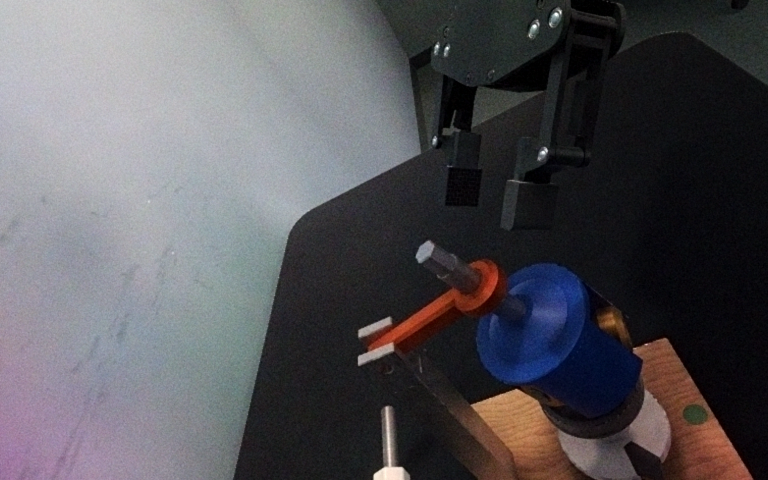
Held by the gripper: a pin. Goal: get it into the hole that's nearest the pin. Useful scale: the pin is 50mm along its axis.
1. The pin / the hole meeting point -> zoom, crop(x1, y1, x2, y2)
crop(300, 290, 490, 480)
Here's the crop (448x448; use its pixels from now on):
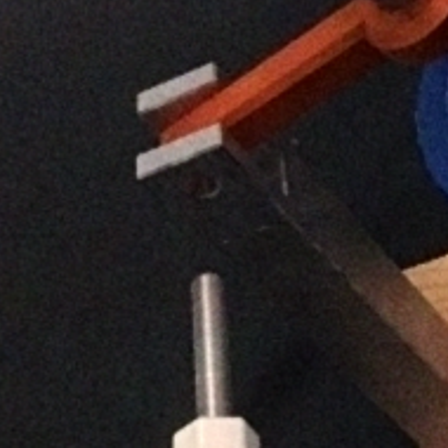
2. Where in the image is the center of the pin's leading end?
[207, 279]
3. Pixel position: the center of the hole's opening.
[202, 186]
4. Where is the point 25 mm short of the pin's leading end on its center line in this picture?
[215, 414]
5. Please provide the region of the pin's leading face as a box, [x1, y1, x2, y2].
[191, 270, 224, 288]
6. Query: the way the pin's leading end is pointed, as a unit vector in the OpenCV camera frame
[-0.04, -0.64, 0.76]
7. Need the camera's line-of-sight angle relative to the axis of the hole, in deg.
54 degrees
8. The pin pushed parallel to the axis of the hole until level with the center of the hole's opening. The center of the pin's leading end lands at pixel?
[203, 164]
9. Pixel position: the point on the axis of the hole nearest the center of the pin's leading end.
[207, 301]
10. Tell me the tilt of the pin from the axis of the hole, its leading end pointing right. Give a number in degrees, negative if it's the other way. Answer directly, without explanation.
-1
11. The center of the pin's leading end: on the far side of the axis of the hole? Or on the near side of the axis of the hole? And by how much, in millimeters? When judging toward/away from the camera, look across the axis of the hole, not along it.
Near side, 7.5 mm
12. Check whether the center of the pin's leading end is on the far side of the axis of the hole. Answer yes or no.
No
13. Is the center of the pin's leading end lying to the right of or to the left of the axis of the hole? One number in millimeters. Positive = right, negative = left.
+0.3
